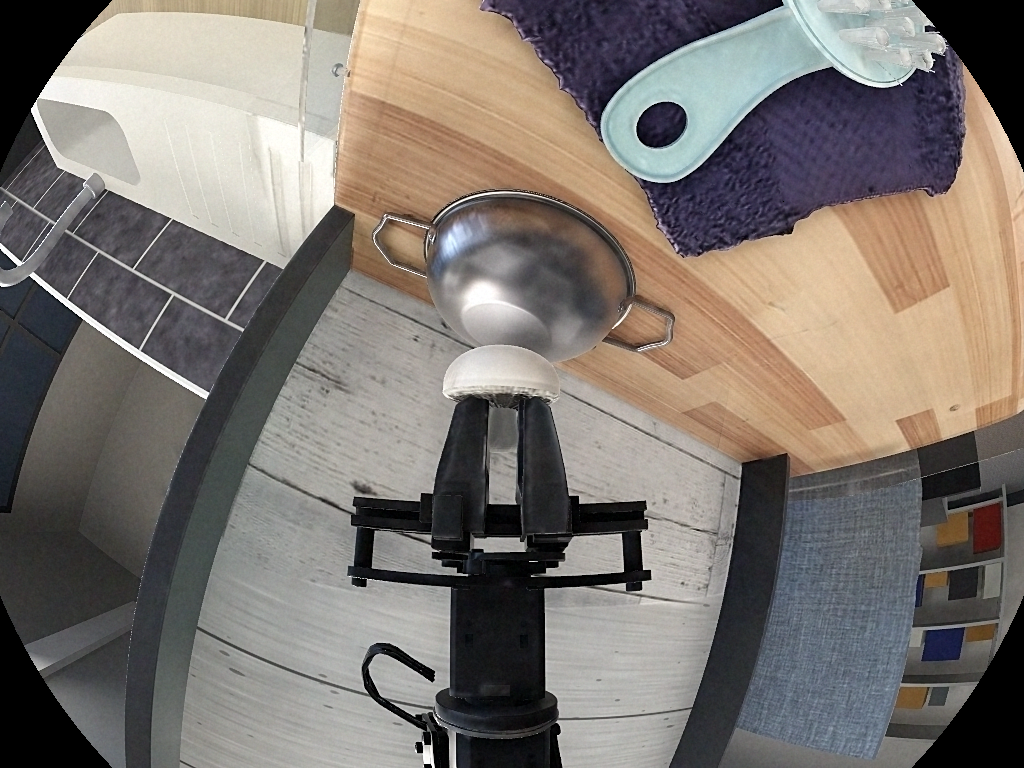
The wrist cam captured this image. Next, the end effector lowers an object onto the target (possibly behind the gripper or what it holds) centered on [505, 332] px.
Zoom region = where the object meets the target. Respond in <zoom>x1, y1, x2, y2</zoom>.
<zoom>370, 190, 630, 450</zoom>
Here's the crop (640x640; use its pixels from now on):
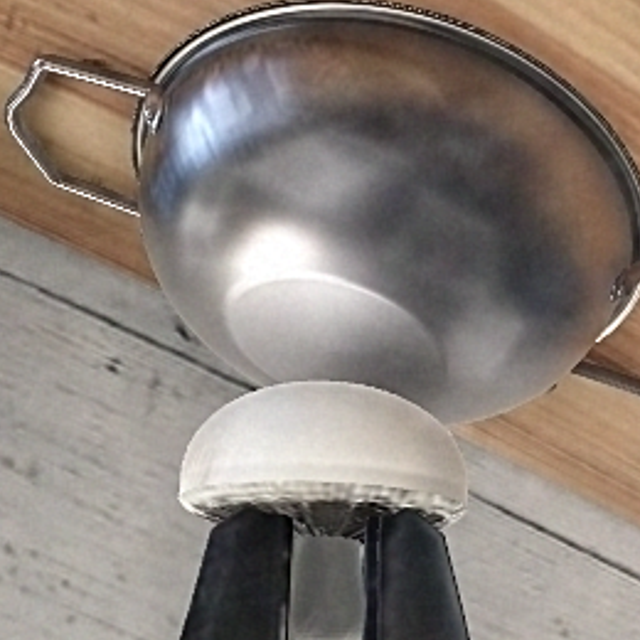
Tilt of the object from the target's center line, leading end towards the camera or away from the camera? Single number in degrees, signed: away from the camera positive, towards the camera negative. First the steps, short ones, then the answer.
If it were straight, the object would be seen about 61° from end-on
It's seen about 74° from end-on
Its rear end leans 74 - 61 = 13° away from the camera, so its leading end points towards the camera
Final answer: -13
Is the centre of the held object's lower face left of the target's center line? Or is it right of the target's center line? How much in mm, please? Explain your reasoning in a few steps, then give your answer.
Leading end at (331, 395), target at (334, 351)
Gap along the axis ≈ 8.2 mm
Pushed straight on, it lands at (345, 354)
Its miss has a component of 11.1 px right
Scale that way ≈ 6.06 px/mm
Offset = 11.1 / 6.06 = 1.8 mm
Final answer: 1.8 mm right
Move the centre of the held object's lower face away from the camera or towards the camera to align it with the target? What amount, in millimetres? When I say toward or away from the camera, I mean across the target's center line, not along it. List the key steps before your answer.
Leading end at (331, 395), target at (334, 351)
Gap along the axis ≈ 8.2 mm
Pushed straight on, it lands at (345, 354)
Its miss has a component of 1.5 px towards the camera
Scale that way ≈ 3.16 px/mm
Offset = 1.5 / 3.16 = 0.5 mm
Final answer: 0.5 mm away
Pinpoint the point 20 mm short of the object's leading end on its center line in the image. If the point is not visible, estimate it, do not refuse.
(323, 518)
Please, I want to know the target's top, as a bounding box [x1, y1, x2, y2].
[209, 265, 464, 423]
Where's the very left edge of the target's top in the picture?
(209, 309)
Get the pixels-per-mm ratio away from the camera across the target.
3.2
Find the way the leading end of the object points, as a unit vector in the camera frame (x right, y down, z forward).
[0.05, -0.98, 0.19]
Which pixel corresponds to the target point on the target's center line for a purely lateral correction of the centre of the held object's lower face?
(319, 393)
